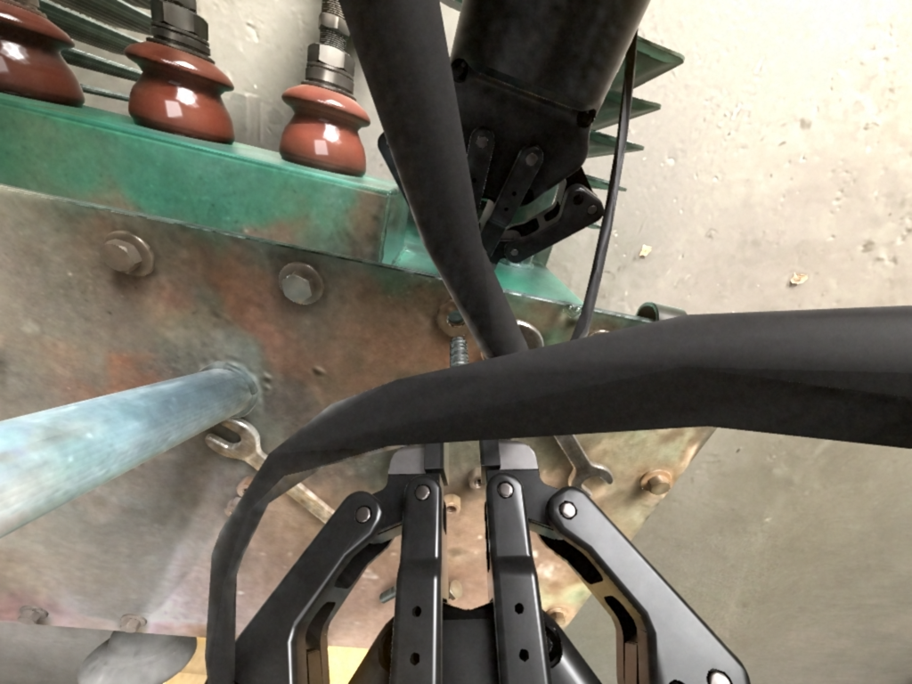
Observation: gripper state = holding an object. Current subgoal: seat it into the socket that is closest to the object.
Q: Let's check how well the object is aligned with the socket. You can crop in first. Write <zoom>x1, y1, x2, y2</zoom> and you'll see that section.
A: <zoom>400, 290, 500, 390</zoom>
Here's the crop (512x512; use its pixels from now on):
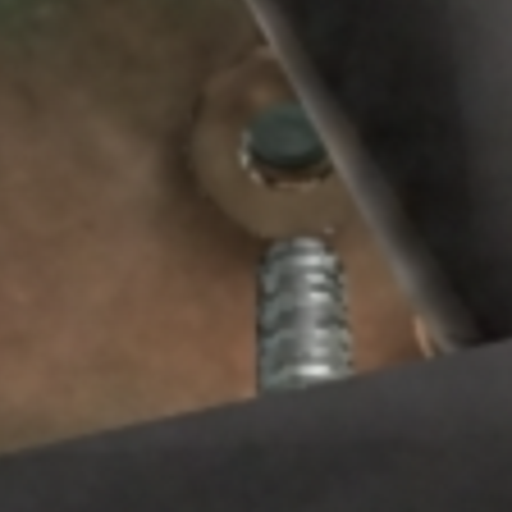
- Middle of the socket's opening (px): [290, 147]
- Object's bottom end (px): [299, 273]
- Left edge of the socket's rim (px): [241, 150]
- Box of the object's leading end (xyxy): [255, 235, 344, 310]
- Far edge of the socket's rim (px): [292, 192]
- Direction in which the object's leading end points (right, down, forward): [-0.02, -0.52, 0.86]
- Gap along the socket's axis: 27 mm
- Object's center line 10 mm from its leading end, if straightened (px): [302, 323]
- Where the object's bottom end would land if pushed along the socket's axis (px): [293, 160]
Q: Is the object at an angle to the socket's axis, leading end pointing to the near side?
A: Yes
